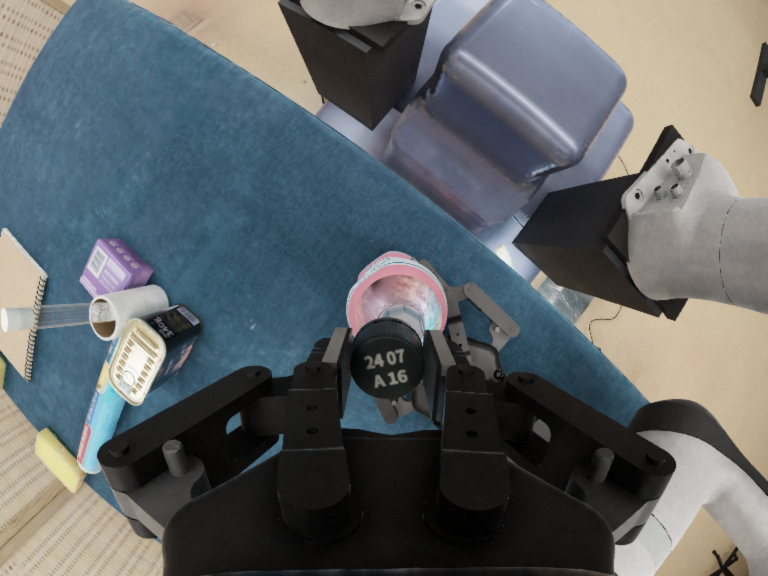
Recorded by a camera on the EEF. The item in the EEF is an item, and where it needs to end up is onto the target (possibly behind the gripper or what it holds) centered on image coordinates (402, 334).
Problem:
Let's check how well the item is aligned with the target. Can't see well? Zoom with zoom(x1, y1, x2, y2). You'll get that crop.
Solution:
zoom(300, 280, 450, 430)
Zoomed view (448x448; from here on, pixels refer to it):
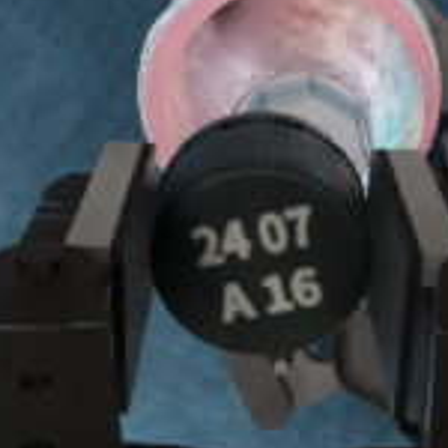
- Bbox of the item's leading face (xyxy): [156, 110, 365, 299]
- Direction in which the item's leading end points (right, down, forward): [0.01, -0.26, 0.97]
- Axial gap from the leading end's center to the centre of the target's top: 24.3 mm
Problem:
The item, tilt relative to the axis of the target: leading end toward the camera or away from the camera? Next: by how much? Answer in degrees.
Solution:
6.4 degrees toward
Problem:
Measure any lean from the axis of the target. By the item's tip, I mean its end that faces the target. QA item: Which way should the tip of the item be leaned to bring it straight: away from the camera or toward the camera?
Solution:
The tip should be leaned 6.4° away from the camera.
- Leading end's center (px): (261, 208)
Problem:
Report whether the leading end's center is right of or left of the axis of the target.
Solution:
Left
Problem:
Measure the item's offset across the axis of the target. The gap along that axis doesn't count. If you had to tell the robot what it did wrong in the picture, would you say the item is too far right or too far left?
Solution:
I'd say it's too far left.
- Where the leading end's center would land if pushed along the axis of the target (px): (258, 164)
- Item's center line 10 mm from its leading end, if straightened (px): (262, 230)
